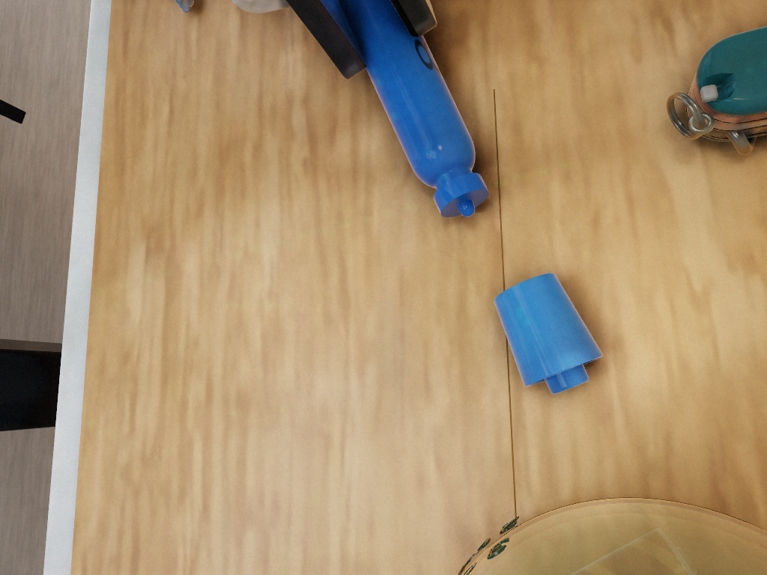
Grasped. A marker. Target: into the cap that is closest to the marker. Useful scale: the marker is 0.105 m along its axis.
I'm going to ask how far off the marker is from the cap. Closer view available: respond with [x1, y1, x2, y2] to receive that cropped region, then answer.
[310, 80, 680, 450]
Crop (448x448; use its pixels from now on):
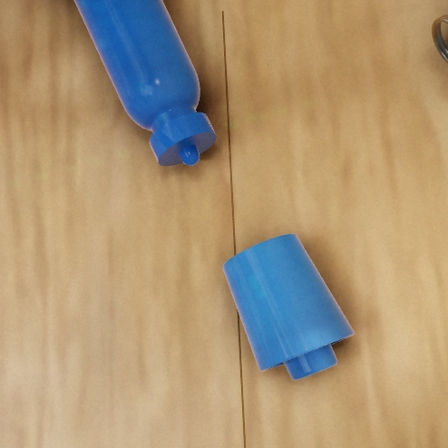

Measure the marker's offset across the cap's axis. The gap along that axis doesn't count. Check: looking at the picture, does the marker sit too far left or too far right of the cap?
Too far left

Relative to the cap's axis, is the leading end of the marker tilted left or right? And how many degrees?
0°

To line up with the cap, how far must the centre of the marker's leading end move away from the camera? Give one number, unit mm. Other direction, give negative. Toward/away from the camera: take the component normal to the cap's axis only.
-0.6
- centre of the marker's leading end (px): (194, 164)
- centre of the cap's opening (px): (258, 251)
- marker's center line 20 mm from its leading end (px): (156, 83)
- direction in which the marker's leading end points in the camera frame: [0.36, 0.89, -0.27]
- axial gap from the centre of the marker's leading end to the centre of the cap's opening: 21.9 mm
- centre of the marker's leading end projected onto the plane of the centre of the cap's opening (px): (238, 260)
